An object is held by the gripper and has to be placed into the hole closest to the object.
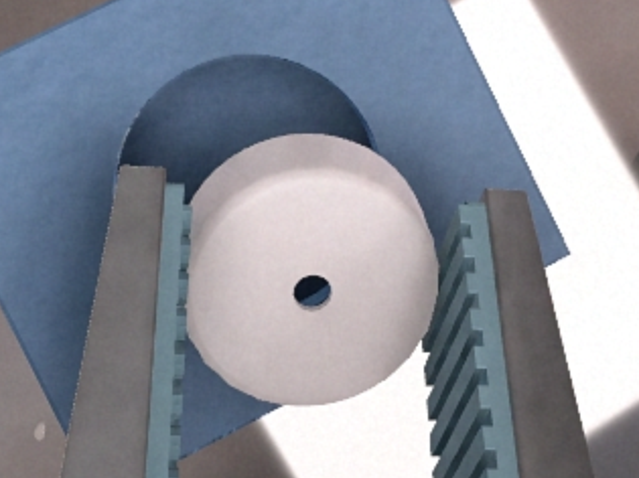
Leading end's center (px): [303, 253]
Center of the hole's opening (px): [250, 188]
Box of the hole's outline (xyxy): [112, 54, 383, 324]
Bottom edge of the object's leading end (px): [300, 368]
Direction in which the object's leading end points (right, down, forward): [-0.14, -0.23, 0.96]

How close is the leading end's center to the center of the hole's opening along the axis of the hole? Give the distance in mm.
Unclear when looking along the axis: probably 1 to 19 mm. A look from the side would settle it.
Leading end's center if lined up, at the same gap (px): [253, 197]
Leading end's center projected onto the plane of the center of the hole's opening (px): [297, 241]

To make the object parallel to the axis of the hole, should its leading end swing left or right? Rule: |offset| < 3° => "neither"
neither

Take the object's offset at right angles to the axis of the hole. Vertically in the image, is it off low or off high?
Low

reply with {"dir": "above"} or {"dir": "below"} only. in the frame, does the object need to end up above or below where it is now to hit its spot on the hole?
{"dir": "above"}

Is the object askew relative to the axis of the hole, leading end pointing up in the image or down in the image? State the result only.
Up

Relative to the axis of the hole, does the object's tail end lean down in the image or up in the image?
Down

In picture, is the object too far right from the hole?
Yes
